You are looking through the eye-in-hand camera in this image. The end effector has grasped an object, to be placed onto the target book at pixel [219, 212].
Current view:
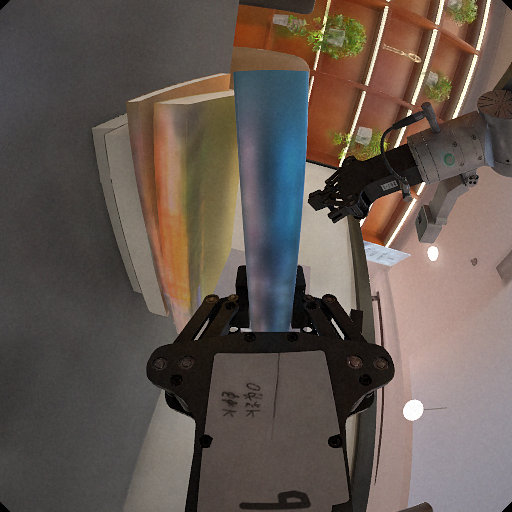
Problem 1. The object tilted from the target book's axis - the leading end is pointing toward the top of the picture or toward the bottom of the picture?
down

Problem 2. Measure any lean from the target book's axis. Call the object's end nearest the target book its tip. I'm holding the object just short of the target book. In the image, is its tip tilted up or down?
Down

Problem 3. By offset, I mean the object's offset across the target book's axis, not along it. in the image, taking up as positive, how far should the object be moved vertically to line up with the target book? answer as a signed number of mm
+17 mm

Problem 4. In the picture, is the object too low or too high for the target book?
It's too low in the picture.

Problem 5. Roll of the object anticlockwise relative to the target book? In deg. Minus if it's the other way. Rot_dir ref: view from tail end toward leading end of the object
-1

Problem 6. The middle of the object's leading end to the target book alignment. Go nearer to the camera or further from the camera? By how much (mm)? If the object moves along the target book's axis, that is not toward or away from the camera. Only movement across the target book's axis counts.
Hard to tell from this view: somewhere between 25 mm further and 43 mm further. I'd look again from closer, or from another side.
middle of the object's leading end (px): (256, 241)
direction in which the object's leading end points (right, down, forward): [-1.00, 0.00, 0.05]
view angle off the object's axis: 87 deg
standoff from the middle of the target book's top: 41 mm
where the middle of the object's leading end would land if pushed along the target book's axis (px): (205, 229)
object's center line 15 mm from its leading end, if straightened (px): (275, 245)
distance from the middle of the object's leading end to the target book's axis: 39 mm
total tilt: 13 deg
